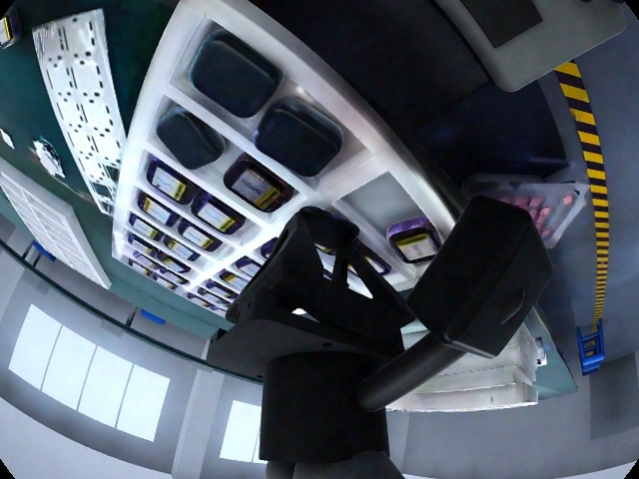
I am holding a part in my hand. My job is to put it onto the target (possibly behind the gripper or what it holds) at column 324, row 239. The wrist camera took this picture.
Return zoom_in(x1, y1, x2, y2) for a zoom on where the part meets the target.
zoom_in(250, 150, 370, 270)
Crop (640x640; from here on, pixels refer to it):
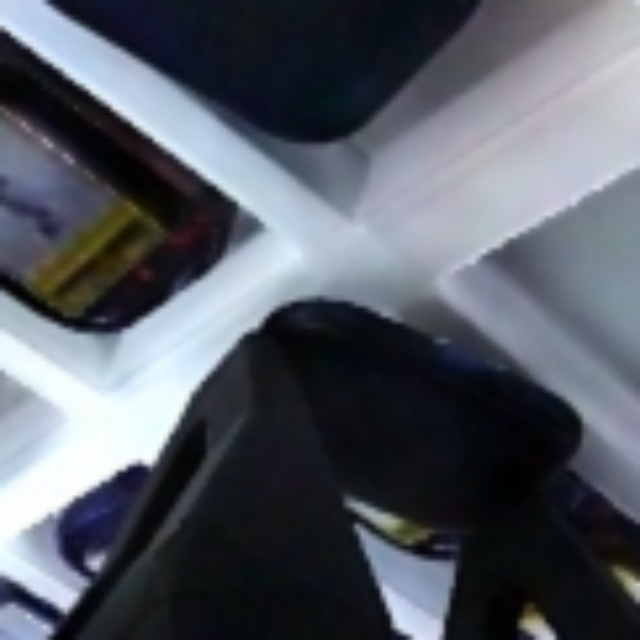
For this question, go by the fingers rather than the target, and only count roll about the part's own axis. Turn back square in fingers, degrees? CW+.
+11°
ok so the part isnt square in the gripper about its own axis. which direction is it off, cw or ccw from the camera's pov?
ccw
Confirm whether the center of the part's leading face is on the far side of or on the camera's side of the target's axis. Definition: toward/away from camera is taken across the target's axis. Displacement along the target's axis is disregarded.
camera's side
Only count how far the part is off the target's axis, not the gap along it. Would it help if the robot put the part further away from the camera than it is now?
Yes
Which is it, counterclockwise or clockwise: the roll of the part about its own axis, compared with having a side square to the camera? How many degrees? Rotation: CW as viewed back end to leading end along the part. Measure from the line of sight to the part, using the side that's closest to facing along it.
19 degrees clockwise
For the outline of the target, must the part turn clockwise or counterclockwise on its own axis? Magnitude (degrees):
18 degrees clockwise
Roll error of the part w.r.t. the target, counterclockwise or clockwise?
counterclockwise
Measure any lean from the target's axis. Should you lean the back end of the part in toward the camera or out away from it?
toward
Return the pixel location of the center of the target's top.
(397, 477)
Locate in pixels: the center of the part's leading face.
(394, 421)
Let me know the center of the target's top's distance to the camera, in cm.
21.0 cm
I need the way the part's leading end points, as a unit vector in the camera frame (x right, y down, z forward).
[0.18, -0.82, 0.55]
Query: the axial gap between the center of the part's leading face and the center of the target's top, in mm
4
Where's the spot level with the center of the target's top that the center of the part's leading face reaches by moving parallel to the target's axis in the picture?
(400, 395)
